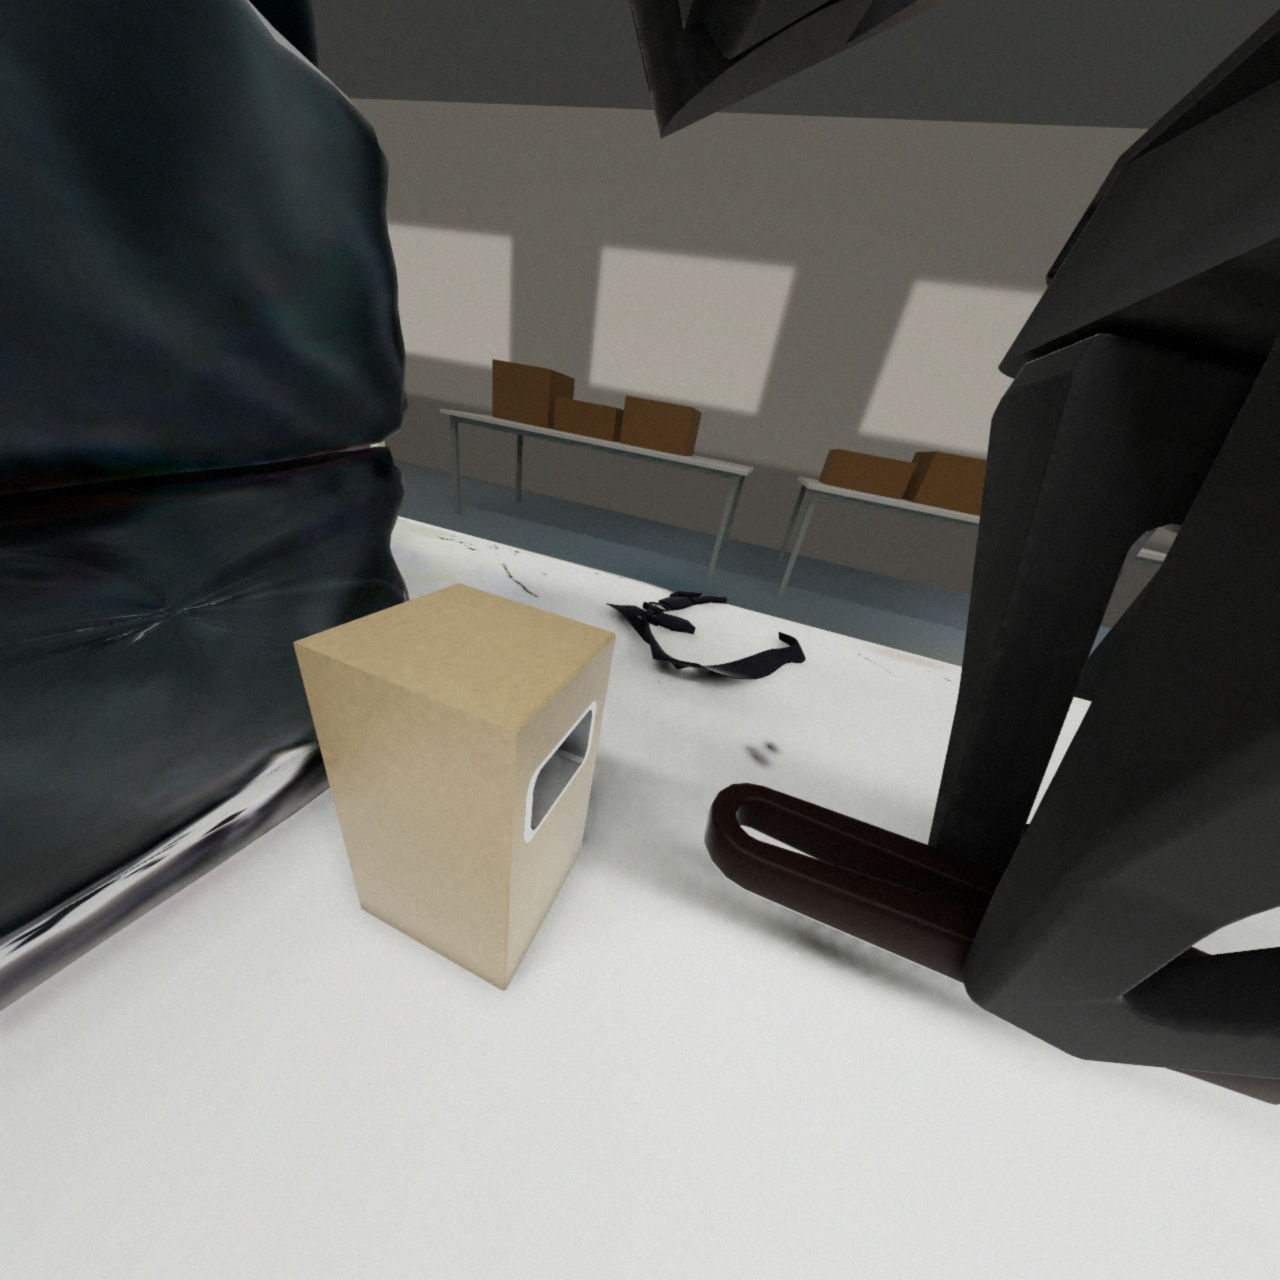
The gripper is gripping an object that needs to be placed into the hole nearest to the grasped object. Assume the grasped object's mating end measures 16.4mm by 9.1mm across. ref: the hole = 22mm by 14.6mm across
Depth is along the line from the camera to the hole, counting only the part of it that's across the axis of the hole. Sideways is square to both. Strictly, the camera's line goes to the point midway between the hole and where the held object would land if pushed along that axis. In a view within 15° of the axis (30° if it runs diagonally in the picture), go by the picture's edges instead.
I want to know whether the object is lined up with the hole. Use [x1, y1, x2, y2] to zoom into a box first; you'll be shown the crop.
[290, 480, 1020, 1210]
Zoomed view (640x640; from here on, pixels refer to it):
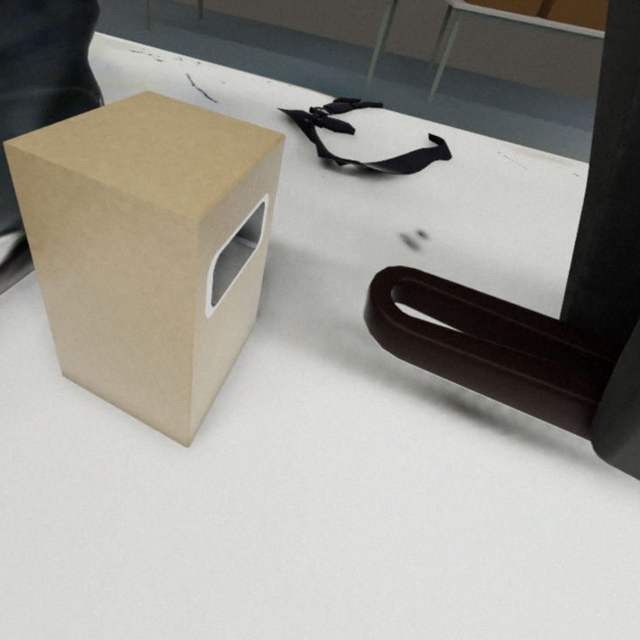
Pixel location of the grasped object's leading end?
[366, 294]
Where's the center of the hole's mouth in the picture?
[240, 250]
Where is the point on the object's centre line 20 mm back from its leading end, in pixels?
[471, 335]
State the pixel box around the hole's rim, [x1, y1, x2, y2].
[210, 197, 266, 313]
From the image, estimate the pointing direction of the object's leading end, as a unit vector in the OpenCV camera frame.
[-0.93, -0.28, 0.22]
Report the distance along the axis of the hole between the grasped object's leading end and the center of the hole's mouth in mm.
27.7 mm
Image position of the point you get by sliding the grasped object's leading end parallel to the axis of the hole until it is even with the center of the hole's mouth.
[241, 243]
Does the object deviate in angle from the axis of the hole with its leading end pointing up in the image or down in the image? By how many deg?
1° down
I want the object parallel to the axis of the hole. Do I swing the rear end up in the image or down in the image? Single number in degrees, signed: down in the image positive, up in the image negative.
1
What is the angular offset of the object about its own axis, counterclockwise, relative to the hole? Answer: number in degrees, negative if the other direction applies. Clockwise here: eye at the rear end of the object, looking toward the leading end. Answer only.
0
